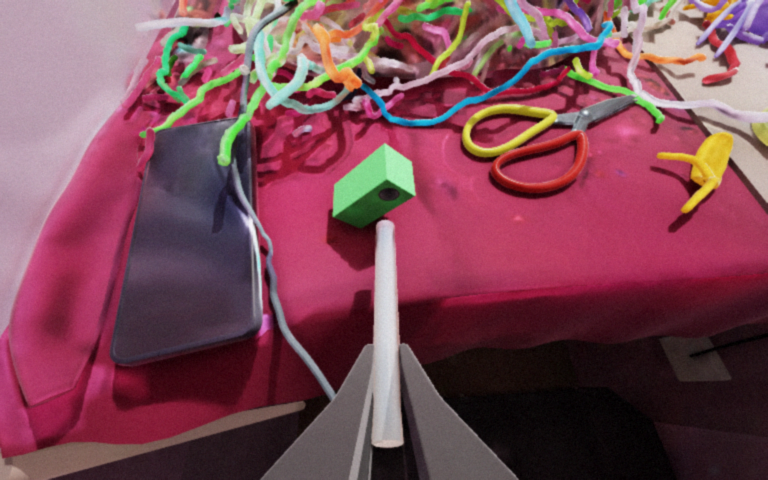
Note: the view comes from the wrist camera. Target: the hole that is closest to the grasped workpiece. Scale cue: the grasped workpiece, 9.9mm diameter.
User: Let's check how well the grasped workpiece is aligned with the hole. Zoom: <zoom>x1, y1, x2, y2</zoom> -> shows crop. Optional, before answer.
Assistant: <zoom>310, 160, 460, 310</zoom>
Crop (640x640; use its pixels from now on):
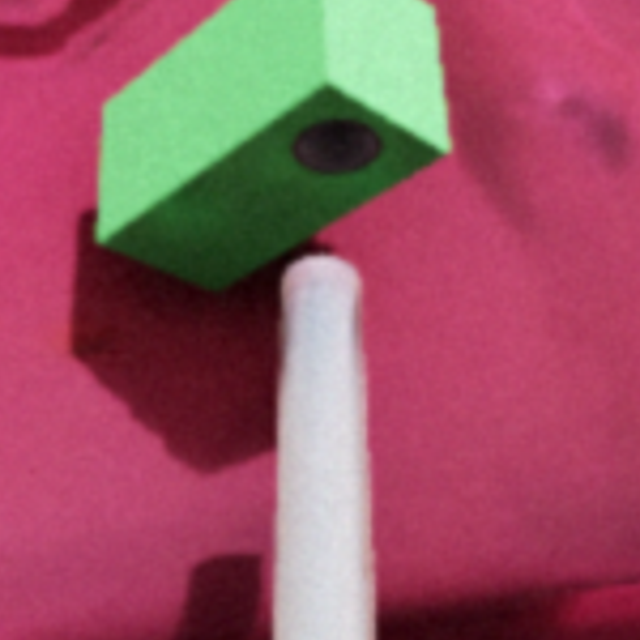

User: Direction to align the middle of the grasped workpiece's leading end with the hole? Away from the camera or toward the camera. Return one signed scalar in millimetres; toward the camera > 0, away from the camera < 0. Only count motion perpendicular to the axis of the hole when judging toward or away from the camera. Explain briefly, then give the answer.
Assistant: Leading end at (320, 284), hole at (337, 147)
Gap along the axis ≈ 21.3 mm
Pushed straight in, it lands at (314, 149)
Its miss has a component of 0.0 px away from the camera
Scale that way ≈ 4.42 px/mm
Offset = 0.0 / 4.42 = 0.0 mm
So: 0.0

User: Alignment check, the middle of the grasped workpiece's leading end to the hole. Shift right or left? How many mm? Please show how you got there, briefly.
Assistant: Leading end at (320, 284), hole at (337, 147)
Gap along the axis ≈ 21.3 mm
Pushed straight in, it lands at (314, 149)
Its miss has a component of 22.9 px left
Scale that way ≈ 7.36 px/mm
Offset = 22.9 / 7.36 = 3.1 mm
So: Right, 3.1 mm

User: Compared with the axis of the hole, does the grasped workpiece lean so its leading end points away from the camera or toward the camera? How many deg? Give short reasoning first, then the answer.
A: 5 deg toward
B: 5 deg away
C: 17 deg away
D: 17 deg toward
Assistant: If it were straight, the grasped workpiece would be seen about 60° from end-on
It's seen about 43° from end-on
Its tail end leans 60 - 43 = 17° toward the camera, so its leading end points away from the camera
So: C

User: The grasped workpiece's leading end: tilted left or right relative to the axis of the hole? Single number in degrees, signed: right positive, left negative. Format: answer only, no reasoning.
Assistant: +1

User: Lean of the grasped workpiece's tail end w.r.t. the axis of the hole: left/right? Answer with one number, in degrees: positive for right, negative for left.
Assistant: -1
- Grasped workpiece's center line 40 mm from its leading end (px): (323, 545)
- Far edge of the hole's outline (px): (338, 170)
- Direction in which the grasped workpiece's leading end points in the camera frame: [0.00, -0.72, 0.70]
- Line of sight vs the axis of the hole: 54 deg
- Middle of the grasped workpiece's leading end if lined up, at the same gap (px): (345, 283)
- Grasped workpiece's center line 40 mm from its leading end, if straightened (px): (336, 591)
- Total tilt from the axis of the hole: 17 deg
